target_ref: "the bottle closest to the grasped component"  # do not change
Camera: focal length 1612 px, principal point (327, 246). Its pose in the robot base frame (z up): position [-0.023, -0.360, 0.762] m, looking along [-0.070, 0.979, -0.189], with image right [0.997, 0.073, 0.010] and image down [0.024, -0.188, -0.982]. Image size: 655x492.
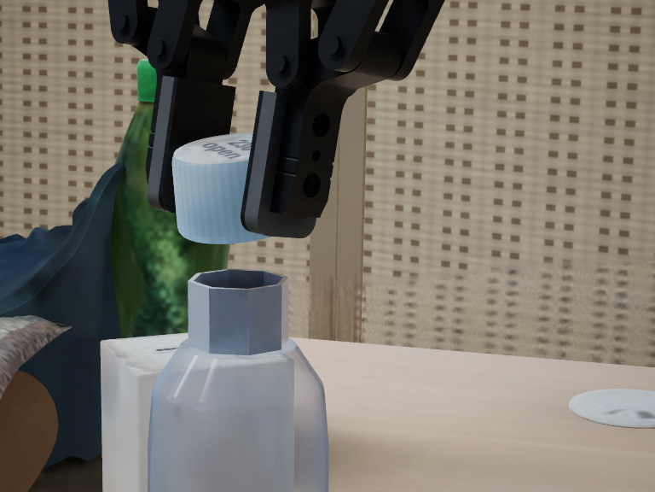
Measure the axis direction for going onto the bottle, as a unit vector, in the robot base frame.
[0.00, 0.00, -1.00]
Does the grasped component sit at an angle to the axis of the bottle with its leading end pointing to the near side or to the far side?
far side
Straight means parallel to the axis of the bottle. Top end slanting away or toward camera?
toward
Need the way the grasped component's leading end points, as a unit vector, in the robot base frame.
[0.09, 0.14, -0.99]
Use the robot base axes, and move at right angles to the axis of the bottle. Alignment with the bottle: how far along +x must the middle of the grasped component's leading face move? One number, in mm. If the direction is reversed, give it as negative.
-0.2
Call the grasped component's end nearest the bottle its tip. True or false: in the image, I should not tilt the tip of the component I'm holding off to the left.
False
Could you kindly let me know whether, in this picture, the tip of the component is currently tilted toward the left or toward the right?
The tip is tilted toward the right.
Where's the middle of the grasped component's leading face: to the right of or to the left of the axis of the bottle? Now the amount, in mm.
0.2 mm right
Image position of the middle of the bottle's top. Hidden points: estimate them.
(238, 279)
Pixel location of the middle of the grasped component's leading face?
(239, 225)
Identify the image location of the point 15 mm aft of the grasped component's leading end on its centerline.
(233, 173)
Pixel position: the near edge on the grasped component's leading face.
(239, 243)
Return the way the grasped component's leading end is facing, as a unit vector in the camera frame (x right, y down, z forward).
[0.09, 0.95, 0.31]
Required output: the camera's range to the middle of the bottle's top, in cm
45.3 cm
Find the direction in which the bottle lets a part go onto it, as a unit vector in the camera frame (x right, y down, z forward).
[-0.01, 0.98, 0.19]
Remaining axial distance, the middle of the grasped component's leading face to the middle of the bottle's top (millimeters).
15.4 mm
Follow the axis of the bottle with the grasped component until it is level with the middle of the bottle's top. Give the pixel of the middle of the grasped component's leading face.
(239, 279)
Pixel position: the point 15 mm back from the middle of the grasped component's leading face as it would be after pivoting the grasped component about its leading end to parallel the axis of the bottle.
(239, 171)
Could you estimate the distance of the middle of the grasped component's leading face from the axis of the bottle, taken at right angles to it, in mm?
0.2
